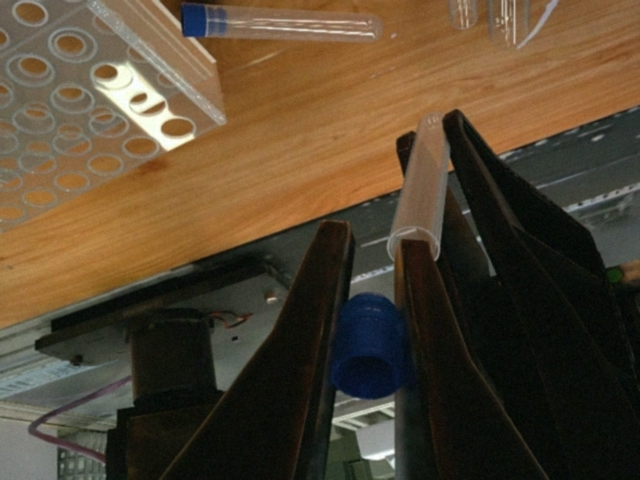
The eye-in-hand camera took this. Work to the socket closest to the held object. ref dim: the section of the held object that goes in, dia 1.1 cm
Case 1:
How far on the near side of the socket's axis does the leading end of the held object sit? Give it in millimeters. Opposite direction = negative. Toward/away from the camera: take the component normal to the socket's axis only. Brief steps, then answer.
Leading end at (369, 308), socket at (413, 248)
Gap along the axis ≈ 25.8 mm
Pushed straight in, it lands at (387, 238)
Its miss has a component of 5.1 px to the near side
Scale that way ≈ 3.58 px/mm
Offset = 5.1 / 3.58 = 1.4 mm
Final answer: 1.4

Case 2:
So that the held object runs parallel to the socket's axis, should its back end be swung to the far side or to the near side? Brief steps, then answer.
Leading end at (369, 308)
10 mm back along its center line: (368, 347)
If it were straight, that would be at (361, 343)
The difference has a component of 2.8 px to the far side
At about 3.96 px/mm, that's 2.8 / 3.96 = 0.7 mm
Its back end leans asin(0.7 / 10) = 4° that way, so its leading end points to the near side
Final answer: Near side
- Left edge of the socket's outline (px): (388, 243)
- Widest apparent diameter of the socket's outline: 50 px
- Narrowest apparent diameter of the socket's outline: 40 px
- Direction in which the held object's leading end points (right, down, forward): [0.10, -0.62, 0.78]
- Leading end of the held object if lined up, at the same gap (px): (399, 321)
